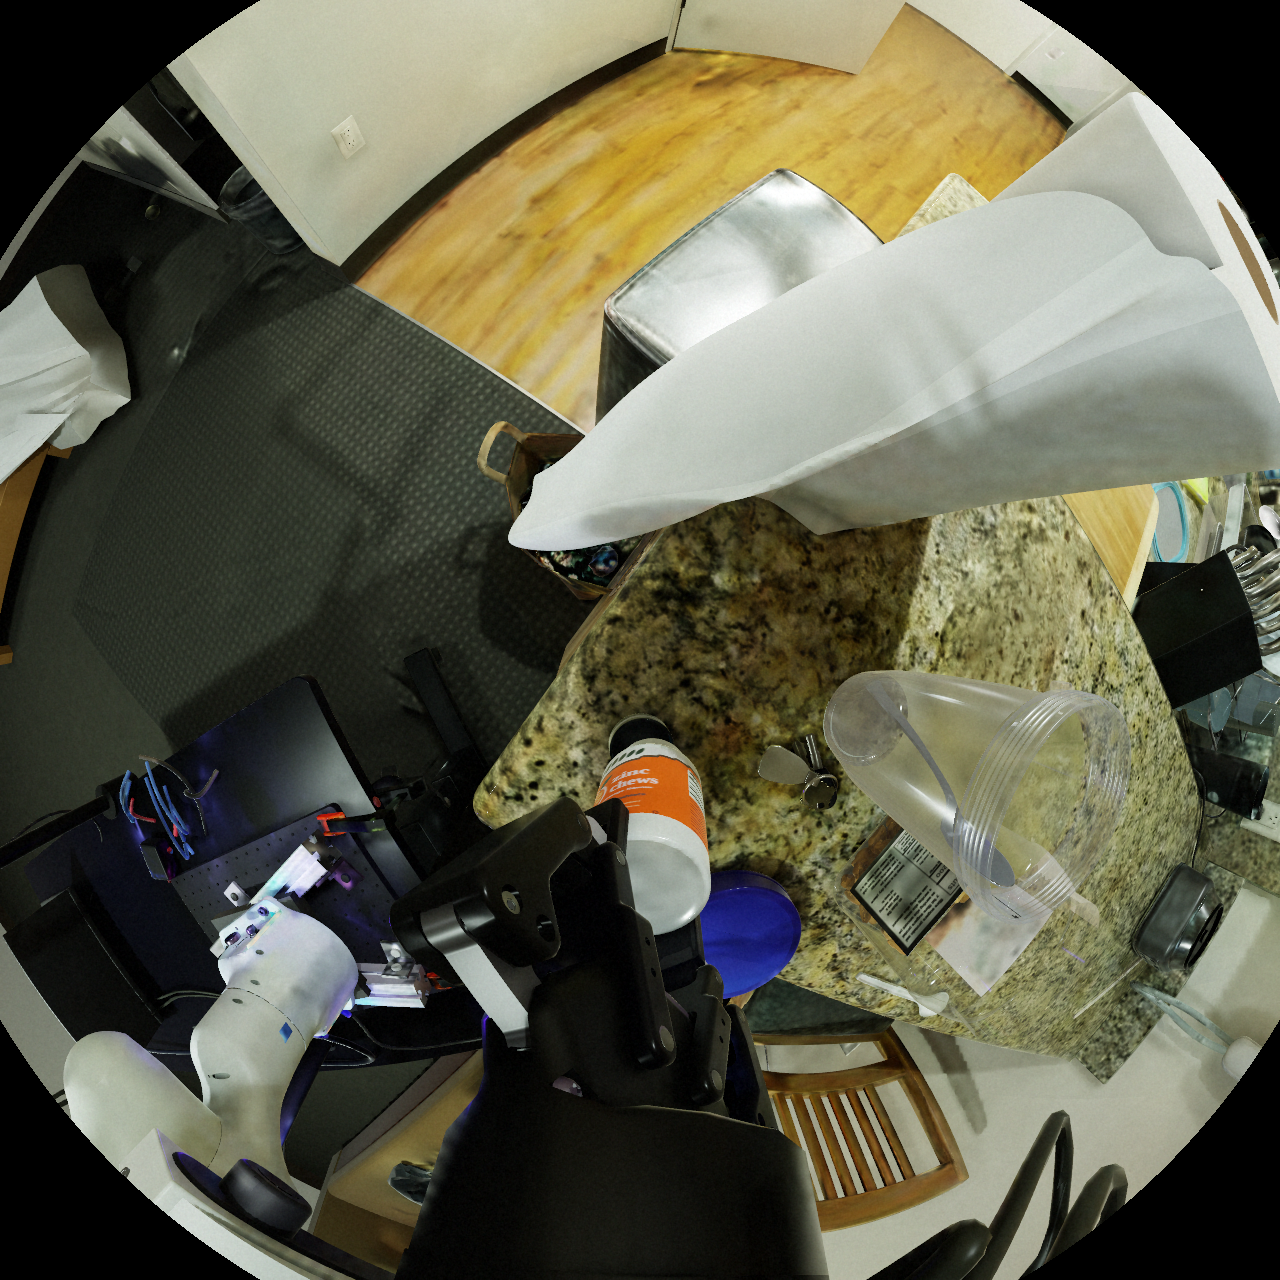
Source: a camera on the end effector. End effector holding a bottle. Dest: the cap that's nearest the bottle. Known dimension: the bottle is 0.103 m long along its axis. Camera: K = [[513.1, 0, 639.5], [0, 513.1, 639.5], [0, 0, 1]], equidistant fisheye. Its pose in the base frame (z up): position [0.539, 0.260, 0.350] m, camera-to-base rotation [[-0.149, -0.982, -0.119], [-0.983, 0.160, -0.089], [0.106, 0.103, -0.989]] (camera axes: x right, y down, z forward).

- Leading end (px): (652, 769)
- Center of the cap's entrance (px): (642, 749)
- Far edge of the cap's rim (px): (652, 776)
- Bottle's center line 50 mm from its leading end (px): (648, 816)
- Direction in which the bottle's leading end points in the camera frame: [0.06, -0.20, 0.98]
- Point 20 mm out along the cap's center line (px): (646, 760)
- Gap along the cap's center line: 36.6 mm
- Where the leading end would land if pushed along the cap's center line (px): (644, 748)
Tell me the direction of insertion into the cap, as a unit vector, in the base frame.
[0.00, 0.00, -1.00]
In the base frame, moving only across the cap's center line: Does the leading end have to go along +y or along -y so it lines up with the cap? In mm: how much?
+y, 1.6 mm
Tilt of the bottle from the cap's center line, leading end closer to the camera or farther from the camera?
Closer
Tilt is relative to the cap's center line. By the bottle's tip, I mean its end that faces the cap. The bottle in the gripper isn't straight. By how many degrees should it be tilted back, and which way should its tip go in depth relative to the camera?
2°, tip away from the camera
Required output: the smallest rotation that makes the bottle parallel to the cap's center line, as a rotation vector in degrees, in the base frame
[10, 4, 0]
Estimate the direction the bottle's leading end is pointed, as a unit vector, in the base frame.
[0.07, -0.18, -0.98]
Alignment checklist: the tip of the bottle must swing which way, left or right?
left
